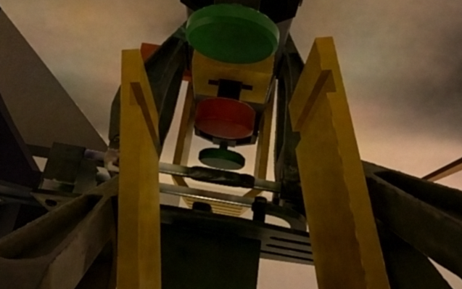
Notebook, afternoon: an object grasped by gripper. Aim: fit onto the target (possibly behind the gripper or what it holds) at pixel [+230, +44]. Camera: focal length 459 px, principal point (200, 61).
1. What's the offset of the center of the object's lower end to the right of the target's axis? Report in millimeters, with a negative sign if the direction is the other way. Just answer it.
+0.1
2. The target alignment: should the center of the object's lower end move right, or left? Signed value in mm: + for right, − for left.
-0.1
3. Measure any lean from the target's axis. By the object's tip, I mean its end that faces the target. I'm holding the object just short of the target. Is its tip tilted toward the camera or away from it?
Away from the camera.
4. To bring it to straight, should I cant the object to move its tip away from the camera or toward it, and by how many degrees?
Tip toward the camera, 2.2°
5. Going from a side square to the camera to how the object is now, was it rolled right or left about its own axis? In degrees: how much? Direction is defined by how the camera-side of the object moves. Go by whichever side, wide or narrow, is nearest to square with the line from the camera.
Right, 3.9°
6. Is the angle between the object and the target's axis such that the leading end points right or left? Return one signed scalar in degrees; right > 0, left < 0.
-13.1
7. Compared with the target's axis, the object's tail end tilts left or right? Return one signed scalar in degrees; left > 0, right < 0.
-13.1
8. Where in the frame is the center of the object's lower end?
(225, 81)
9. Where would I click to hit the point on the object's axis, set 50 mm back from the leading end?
(240, 245)
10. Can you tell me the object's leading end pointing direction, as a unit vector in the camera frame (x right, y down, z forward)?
[-0.06, -0.88, 0.46]
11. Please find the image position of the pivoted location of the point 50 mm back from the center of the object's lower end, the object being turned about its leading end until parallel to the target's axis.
(199, 243)
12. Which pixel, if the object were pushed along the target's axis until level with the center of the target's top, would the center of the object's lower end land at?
(231, 42)
